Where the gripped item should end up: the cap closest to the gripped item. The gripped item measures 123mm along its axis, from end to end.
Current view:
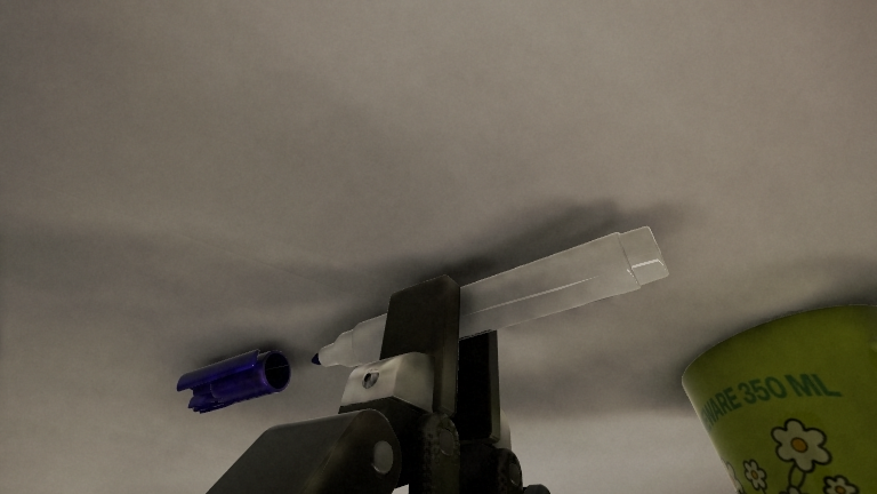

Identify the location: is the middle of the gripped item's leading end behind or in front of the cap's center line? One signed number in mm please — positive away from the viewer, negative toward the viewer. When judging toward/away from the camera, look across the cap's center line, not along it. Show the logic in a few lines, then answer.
Leading end at (312, 361), cap at (277, 370)
Gap along the axis ≈ 12.5 mm
Pushed straight in, it lands at (285, 368)
Its miss has a component of 8.3 px away from the viewer
Scale that way ≈ 1.83 px/mm
Offset = 8.3 / 1.83 = 4.5 mm
Answer: 4.5
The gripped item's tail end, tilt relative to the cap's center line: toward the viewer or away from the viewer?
toward
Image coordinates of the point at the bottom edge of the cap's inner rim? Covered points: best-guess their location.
(280, 388)
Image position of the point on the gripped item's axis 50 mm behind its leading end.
(416, 327)
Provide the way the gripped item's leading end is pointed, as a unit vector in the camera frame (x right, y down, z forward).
[-0.81, 0.35, 0.47]
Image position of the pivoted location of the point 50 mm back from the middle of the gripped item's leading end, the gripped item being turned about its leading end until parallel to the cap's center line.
(433, 327)
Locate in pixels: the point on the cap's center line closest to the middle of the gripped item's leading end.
(305, 363)
